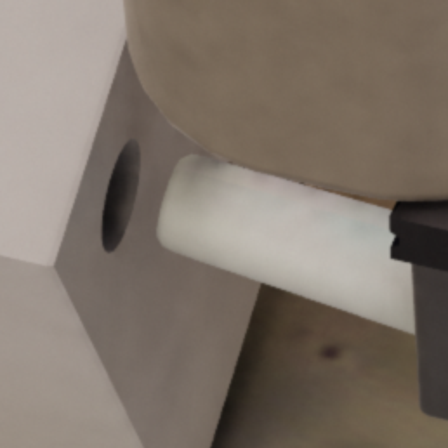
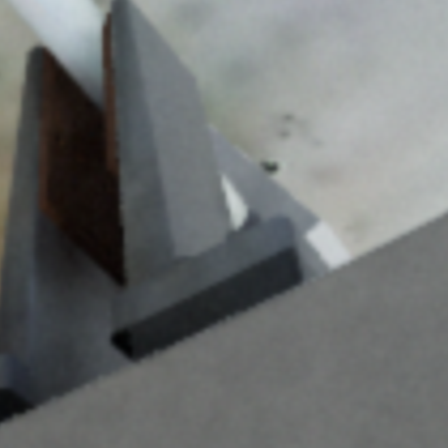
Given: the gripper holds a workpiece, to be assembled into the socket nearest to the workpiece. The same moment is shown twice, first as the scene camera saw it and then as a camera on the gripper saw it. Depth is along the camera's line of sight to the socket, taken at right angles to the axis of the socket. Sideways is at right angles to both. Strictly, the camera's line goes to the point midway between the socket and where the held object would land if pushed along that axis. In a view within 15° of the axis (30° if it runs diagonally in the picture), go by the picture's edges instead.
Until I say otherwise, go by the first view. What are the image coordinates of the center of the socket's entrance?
(121, 195)
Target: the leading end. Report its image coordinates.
(168, 197)
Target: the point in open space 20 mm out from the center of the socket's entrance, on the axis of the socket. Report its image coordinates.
(308, 238)
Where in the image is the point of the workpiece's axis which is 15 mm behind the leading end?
(308, 241)
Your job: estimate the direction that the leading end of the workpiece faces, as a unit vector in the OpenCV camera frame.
[-0.94, -0.29, 0.19]
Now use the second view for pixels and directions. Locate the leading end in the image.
(230, 222)
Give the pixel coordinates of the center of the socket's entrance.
(240, 231)
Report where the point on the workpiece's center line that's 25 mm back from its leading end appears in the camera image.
(166, 145)
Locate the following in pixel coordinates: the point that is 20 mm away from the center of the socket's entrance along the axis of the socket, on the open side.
(192, 178)
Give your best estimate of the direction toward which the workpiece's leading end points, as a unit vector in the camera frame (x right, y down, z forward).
[0.57, 0.68, 0.47]
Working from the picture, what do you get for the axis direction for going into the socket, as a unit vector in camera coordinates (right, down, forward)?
[0.56, 0.61, 0.56]
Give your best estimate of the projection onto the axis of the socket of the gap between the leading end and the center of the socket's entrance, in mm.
5.2
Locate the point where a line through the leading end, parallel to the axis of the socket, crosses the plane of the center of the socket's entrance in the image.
(242, 236)
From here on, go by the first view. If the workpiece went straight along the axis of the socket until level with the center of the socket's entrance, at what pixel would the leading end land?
(119, 186)
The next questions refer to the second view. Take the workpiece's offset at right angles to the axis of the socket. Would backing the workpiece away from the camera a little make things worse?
No
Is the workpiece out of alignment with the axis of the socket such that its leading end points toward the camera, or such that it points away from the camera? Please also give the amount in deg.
6° toward
